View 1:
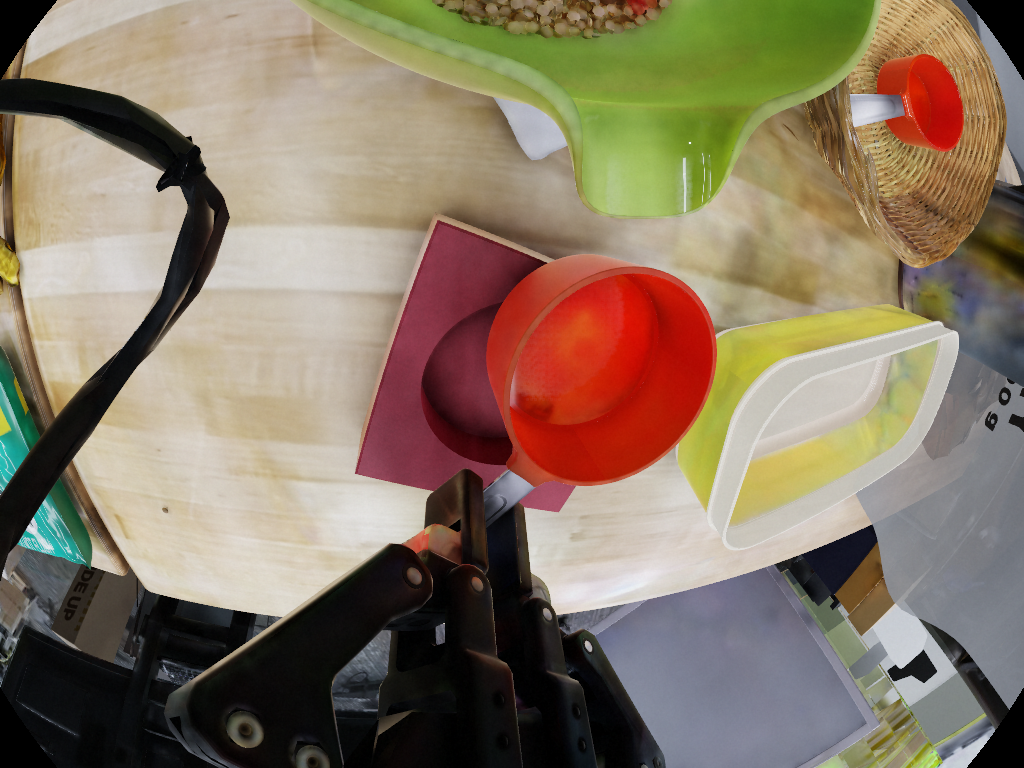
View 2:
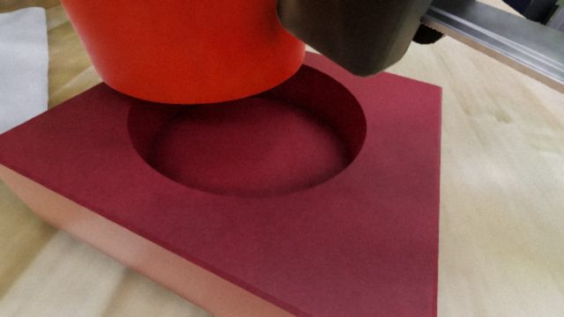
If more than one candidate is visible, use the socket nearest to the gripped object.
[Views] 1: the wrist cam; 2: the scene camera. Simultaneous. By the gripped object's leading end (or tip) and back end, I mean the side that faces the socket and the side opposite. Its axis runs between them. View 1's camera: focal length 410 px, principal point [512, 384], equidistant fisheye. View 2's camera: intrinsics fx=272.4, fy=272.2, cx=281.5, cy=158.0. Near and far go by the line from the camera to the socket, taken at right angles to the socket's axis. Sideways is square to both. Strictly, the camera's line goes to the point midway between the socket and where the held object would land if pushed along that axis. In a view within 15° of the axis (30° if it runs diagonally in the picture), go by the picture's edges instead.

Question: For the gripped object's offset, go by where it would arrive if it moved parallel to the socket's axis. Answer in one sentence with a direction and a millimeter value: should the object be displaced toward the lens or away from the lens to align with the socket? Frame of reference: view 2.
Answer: It should be displaced 25.5 mm toward the lens.

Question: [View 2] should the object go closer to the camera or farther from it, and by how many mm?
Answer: closer to the camera, 25.5 mm

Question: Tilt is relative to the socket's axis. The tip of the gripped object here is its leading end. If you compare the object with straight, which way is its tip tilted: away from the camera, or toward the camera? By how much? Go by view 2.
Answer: Toward the camera, 2.7 degrees

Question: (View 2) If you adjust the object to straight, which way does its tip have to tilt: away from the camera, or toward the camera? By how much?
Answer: Away from the camera, 2.7 degrees

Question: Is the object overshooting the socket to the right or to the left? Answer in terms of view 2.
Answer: left

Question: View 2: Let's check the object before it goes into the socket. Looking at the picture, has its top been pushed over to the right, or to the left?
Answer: Left

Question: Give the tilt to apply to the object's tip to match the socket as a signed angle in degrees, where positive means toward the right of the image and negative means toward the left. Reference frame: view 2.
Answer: -2.6°

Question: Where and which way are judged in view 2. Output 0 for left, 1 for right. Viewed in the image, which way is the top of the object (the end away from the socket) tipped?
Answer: 0
